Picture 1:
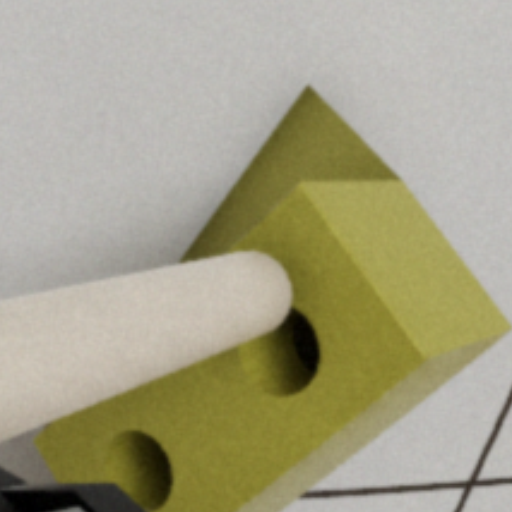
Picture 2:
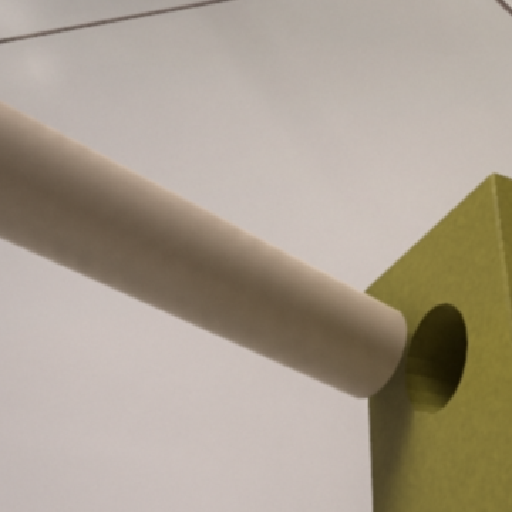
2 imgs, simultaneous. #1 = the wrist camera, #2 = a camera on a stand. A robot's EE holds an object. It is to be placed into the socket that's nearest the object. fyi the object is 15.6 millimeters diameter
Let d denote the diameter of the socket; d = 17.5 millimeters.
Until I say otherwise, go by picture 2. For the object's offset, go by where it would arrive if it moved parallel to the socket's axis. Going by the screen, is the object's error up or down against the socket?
The error is down on the screen.
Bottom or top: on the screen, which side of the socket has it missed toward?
bottom
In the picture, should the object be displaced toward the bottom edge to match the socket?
No
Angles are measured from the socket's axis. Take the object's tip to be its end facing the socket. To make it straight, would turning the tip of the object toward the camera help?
Yes
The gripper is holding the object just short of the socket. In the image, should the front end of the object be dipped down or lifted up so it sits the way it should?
up
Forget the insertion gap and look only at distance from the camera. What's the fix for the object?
Move it toward the camera.
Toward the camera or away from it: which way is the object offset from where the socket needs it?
Away
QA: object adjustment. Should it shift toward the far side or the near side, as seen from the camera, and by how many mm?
Near side, 11.2 mm
